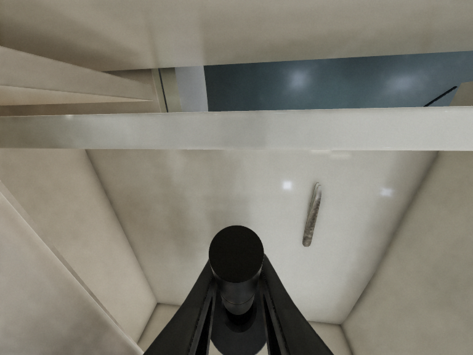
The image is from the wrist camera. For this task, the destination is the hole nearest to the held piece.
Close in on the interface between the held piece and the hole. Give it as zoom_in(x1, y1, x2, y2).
zoom_in(180, 205, 330, 355)
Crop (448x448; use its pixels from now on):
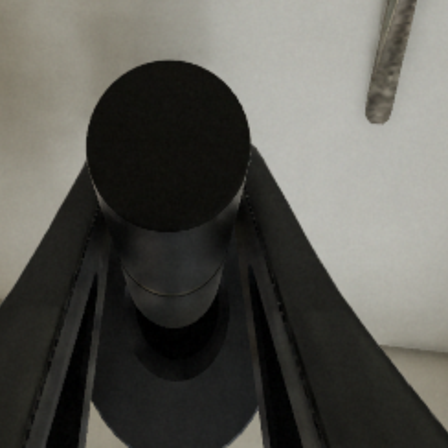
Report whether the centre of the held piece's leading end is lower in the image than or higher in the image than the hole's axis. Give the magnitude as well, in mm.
higher, 7.8 mm
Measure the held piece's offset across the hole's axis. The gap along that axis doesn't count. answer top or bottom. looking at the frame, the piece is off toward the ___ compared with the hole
top
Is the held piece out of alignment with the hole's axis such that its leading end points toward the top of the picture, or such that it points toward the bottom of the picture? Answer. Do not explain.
down
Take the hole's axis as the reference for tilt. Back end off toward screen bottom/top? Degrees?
Toward screen top, 10°
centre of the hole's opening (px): (176, 303)
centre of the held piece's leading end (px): (173, 263)
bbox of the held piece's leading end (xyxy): [126, 208, 220, 328]
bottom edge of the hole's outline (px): (176, 381)
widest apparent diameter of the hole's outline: 144 px
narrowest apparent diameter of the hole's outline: 106 px
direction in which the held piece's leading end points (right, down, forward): [0.02, 0.77, 0.63]
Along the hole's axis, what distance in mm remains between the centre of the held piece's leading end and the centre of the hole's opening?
Can't tell exactly from nearly end-on: roughly 0 to 11 mm. A look from the side would help.
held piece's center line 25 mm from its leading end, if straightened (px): (171, 258)
